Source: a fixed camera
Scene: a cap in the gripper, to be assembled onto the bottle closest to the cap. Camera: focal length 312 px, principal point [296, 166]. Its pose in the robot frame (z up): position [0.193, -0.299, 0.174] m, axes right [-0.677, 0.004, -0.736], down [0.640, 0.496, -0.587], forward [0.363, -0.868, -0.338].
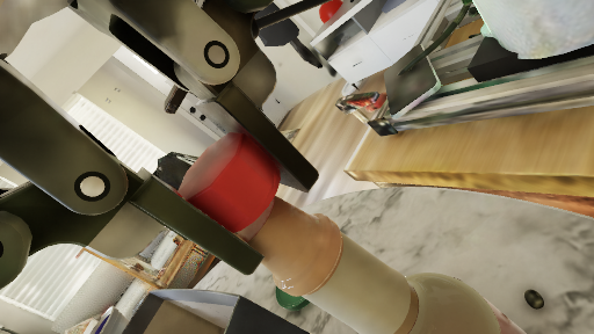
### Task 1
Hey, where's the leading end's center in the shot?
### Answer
[248, 197]

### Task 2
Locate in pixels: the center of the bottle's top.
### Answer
[254, 218]

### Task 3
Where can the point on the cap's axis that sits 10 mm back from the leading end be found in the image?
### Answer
[222, 175]

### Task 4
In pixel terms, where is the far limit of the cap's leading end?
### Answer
[234, 187]

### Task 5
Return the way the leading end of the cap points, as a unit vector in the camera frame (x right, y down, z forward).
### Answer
[0.61, 0.62, 0.49]

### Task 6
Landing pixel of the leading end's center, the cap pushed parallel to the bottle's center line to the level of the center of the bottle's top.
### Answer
[263, 208]

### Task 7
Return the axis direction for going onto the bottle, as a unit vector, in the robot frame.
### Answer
[0.00, 0.00, -1.00]

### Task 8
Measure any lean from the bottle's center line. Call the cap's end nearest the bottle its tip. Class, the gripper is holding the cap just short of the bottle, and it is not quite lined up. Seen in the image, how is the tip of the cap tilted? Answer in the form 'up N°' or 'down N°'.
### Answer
down 4°

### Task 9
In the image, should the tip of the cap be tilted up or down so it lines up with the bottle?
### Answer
up

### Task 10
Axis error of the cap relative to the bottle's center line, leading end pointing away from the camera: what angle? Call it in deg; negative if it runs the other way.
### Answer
+11

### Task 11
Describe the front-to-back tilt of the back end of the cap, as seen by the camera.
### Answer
Leaning toward the camera

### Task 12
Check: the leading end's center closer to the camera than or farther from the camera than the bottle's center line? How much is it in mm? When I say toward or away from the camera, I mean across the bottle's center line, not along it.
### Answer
1 mm closer

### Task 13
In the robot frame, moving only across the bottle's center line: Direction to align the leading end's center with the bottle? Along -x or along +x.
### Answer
+x

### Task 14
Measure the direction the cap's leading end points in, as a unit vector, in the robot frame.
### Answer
[0.17, -0.11, -0.98]

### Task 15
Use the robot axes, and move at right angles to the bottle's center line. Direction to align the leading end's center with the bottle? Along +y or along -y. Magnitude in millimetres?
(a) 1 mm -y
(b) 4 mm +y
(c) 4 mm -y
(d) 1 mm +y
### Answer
d

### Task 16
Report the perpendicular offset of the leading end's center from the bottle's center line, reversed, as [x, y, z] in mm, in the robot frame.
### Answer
[3.9, 1.0, 0.0]
